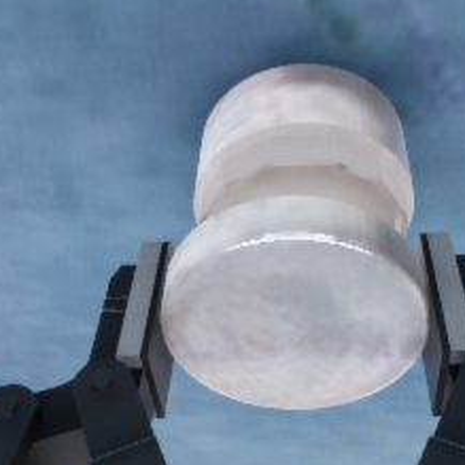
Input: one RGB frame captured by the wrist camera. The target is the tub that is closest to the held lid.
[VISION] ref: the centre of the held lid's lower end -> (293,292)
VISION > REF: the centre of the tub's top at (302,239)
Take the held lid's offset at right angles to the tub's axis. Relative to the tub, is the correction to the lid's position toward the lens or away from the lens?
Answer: Away from the lens

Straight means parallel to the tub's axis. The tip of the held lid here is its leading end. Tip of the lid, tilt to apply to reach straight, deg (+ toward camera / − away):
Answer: 3°

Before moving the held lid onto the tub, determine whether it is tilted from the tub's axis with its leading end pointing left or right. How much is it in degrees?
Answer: 0 degrees
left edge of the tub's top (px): (199,240)
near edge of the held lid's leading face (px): (291,192)
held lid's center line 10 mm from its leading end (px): (293,325)
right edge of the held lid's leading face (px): (423,291)
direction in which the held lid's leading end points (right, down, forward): [0.07, -0.70, 0.71]
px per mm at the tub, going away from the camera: 2.8
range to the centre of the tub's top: 18.9 cm
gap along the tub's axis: 20 mm
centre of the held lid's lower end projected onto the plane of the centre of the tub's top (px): (293,230)
